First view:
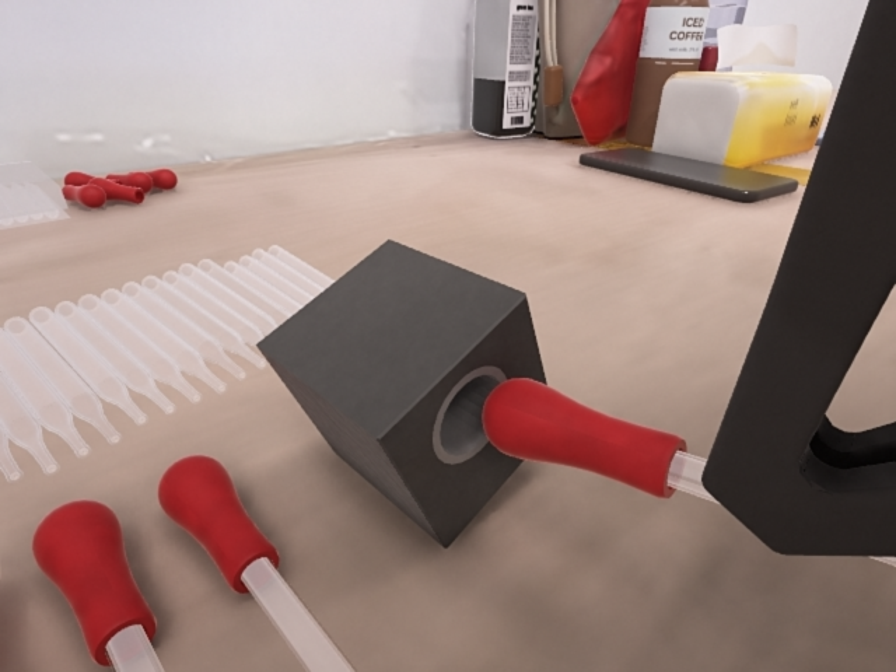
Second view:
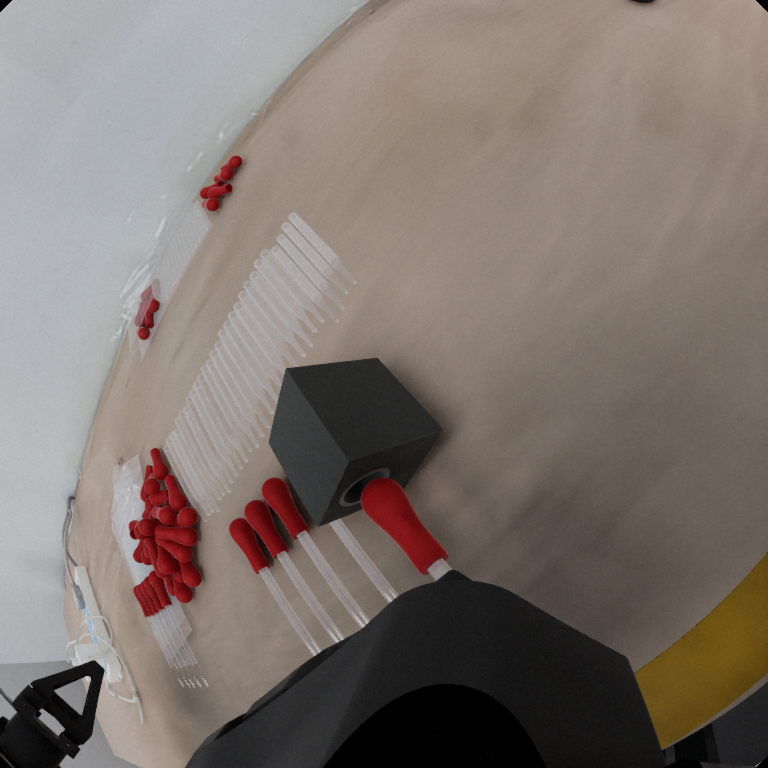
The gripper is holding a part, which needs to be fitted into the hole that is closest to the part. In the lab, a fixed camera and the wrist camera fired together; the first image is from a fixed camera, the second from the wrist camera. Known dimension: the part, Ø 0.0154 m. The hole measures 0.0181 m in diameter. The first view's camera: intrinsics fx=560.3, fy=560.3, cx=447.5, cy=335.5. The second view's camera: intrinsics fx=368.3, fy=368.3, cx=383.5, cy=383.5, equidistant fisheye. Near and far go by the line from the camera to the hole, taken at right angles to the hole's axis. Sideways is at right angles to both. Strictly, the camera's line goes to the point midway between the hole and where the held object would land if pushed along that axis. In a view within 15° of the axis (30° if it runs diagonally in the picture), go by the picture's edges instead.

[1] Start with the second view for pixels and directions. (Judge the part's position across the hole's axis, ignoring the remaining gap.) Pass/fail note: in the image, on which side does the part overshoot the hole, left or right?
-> Right
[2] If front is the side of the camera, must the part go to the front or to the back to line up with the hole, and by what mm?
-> To the back, 3 mm.
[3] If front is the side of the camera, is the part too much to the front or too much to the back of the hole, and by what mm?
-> Too much to the front, 3 mm.
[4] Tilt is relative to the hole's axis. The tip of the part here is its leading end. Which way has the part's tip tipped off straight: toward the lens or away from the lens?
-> Away from the lens, by 10°.
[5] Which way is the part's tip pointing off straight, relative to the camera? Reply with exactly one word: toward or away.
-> away
